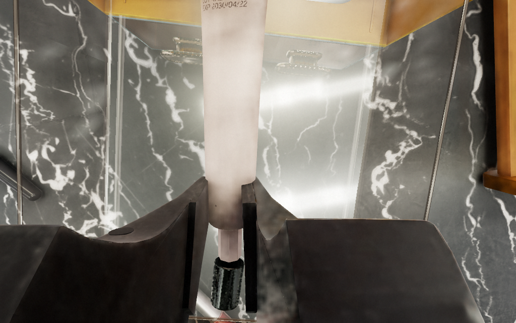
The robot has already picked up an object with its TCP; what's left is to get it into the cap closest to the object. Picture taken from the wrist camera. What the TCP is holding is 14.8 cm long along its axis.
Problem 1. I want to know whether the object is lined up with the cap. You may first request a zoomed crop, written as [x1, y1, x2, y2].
[180, 180, 280, 280]
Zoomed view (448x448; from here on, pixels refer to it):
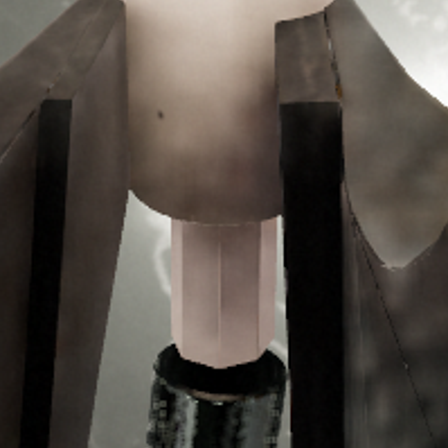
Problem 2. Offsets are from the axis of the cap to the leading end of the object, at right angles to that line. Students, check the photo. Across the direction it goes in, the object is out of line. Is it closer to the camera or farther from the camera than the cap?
Closer
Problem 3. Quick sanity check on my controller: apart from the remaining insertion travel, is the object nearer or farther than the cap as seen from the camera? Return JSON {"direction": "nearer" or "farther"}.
{"direction": "nearer"}
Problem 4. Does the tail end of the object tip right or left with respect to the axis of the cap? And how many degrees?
left, 5°
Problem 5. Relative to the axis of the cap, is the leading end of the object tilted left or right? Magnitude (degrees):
right, 5°
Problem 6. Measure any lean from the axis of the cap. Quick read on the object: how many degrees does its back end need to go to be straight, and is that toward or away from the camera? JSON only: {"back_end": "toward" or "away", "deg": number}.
{"back_end": "away", "deg": 11}
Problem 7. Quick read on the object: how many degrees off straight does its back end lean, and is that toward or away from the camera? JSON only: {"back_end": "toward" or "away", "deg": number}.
{"back_end": "toward", "deg": 11}
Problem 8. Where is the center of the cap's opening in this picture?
[221, 366]
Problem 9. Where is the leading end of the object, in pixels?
[223, 335]
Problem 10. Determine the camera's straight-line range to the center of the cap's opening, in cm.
17.0 cm
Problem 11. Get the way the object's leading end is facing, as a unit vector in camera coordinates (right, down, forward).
[-0.04, 0.95, 0.30]
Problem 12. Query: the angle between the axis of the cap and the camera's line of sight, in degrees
63°
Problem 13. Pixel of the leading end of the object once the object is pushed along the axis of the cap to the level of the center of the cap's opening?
[218, 372]
